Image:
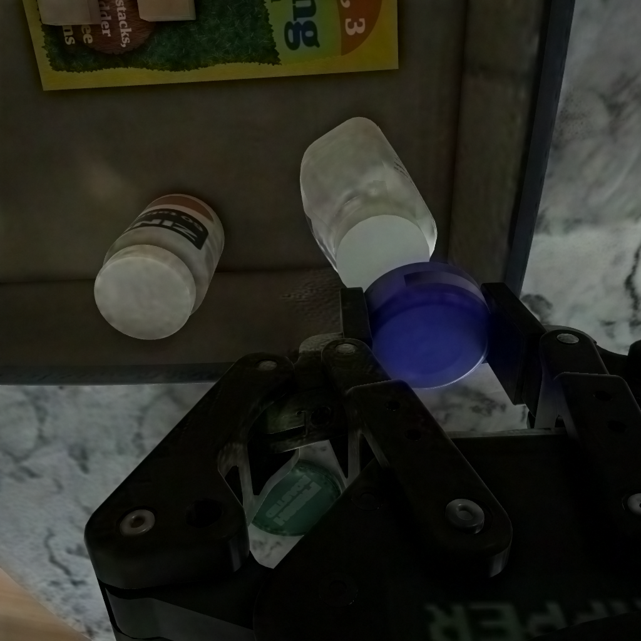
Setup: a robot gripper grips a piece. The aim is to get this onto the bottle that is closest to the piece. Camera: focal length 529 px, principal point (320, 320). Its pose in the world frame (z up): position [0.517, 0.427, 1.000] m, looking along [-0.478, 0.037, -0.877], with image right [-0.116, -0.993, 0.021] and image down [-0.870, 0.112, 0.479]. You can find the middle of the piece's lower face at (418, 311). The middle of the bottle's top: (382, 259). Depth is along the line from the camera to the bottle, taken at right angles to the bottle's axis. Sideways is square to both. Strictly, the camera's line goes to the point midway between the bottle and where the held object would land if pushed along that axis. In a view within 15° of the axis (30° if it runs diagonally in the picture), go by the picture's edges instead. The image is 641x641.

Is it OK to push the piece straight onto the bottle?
No. Tilt the piece's rear end 5° right and 10° to the near side, pivoting on its leading end. Move the piece 0.56 cm left and 0.34 cm to the near side. Then slide it straight on.
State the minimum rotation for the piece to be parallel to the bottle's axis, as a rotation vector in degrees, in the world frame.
[2, 11, 0]
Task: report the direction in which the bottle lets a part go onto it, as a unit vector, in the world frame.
[0.00, 0.00, -1.00]
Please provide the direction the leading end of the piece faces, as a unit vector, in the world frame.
[0.19, -0.03, -0.98]
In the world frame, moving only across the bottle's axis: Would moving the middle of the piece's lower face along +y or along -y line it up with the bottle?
+y
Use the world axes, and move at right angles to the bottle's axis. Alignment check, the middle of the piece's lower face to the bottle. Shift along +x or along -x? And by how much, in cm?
0.19 cm +x
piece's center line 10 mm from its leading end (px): (423, 332)
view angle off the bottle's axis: 23°
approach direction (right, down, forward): [-0.02, -0.48, 0.88]
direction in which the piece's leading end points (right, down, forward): [-0.01, -0.64, 0.77]
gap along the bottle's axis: 4.14 cm
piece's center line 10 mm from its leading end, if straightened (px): (424, 327)
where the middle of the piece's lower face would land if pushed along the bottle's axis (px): (399, 262)
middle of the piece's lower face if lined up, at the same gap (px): (399, 308)
